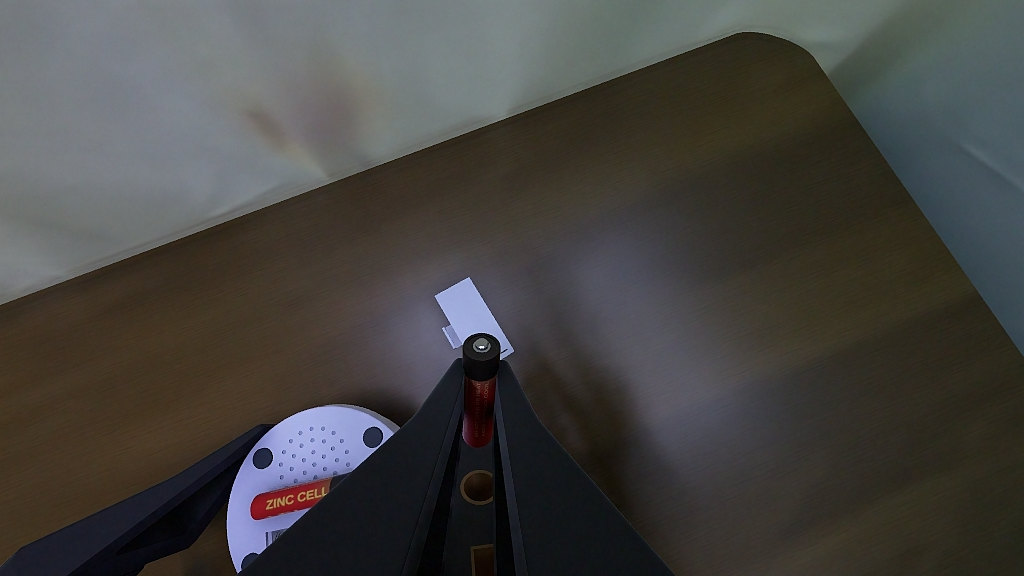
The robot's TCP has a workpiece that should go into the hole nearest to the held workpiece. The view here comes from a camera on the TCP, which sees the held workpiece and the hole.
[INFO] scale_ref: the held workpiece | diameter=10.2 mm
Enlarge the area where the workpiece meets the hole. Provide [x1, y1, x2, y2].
[320, 310, 580, 570]
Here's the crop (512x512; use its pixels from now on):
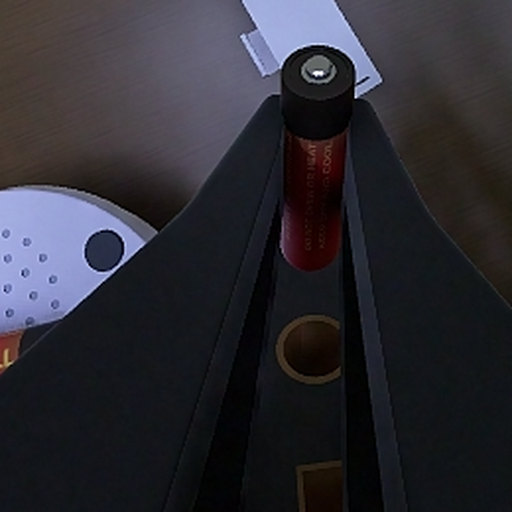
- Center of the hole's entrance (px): (315, 347)
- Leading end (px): (310, 244)
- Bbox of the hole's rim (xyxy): [283, 320, 346, 377]
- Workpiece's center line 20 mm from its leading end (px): (313, 174)
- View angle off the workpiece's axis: 30°
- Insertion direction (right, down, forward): [-0.09, 0.92, 0.37]
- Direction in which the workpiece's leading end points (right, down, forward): [-0.08, 0.79, 0.61]
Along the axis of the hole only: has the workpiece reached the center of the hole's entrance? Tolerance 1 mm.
No
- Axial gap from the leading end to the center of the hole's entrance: 28.3 mm
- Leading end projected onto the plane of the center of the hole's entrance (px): (302, 361)
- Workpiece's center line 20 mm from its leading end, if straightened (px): (316, 148)
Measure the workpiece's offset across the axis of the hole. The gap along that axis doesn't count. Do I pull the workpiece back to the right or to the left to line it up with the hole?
right
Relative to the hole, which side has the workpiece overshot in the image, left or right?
Left
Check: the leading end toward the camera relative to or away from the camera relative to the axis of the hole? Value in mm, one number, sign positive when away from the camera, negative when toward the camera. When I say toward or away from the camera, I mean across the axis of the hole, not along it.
-3.0
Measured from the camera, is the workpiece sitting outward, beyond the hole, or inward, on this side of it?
Inward
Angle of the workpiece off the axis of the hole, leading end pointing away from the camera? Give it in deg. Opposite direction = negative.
+15
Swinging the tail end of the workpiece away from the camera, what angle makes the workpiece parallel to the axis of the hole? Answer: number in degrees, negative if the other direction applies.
+15
